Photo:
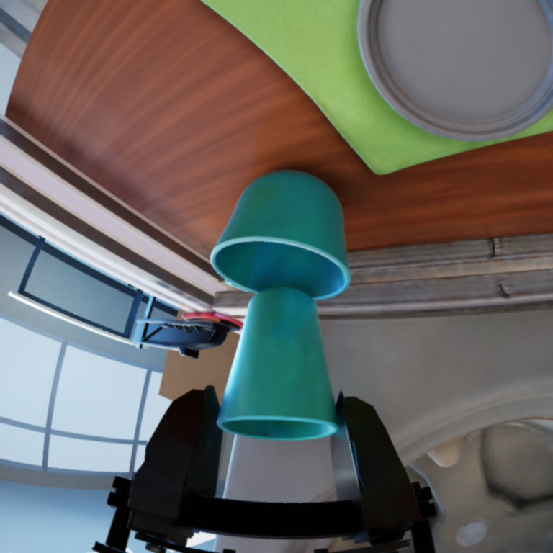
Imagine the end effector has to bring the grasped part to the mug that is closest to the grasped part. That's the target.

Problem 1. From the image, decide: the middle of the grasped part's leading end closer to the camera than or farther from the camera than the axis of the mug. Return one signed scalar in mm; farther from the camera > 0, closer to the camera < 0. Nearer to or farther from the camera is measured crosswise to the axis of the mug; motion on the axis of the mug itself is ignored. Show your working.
Leading end at (282, 308), mug at (279, 276)
Gap along the axis ≈ 9.7 mm
Pushed straight in, it lands at (286, 287)
Its miss has a component of 9.6 px farther from the camera
Scale that way ≈ 0.86 px/mm
Offset = 9.6 / 0.86 = 11.2 mm
Final answer: 11.2

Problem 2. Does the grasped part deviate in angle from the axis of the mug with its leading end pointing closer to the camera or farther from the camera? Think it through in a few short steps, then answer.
If it were straight, the grasped part would be seen about 74° from end-on
It's seen about 54° from end-on
Its rear end leans 74 - 54 = 20° closer to the camera, so its leading end points farther from the camera
Final answer: farther

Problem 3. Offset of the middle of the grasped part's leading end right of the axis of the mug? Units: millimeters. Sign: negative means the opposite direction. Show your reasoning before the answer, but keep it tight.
Leading end at (282, 308), mug at (279, 276)
Gap along the axis ≈ 9.7 mm
Pushed straight in, it lands at (286, 287)
Its miss has a component of 8.7 px right
Scale that way ≈ 2.33 px/mm
Offset = 8.7 / 2.33 = 3.7 mm
Final answer: 3.7

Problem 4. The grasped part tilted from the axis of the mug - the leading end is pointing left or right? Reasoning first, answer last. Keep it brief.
Leading end at (282, 308)
50 mm back along its center line: (278, 423)
If it were straight, that would be at (262, 423)
The difference has a component of 13.5 px right
At about 2.66 px/mm, that's 13.5 / 2.66 = 5.1 mm
Its rear end leans asin(5.1 / 50) = 6° that way, so its leading end points left
Final answer: left

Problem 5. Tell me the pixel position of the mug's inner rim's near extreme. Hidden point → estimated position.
(283, 244)

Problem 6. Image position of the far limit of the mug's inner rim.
(276, 297)

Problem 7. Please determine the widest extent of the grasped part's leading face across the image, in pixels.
69

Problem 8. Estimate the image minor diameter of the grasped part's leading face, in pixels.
40

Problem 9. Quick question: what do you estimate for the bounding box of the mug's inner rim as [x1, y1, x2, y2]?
[214, 242, 345, 299]

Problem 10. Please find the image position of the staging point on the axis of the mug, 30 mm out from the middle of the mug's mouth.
(266, 348)

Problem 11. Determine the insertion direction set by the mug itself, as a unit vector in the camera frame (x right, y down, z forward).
[0.17, -0.91, 0.38]

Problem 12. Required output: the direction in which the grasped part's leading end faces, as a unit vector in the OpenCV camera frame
[0.04, -0.74, 0.67]

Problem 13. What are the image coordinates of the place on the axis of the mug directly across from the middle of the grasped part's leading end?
(275, 298)
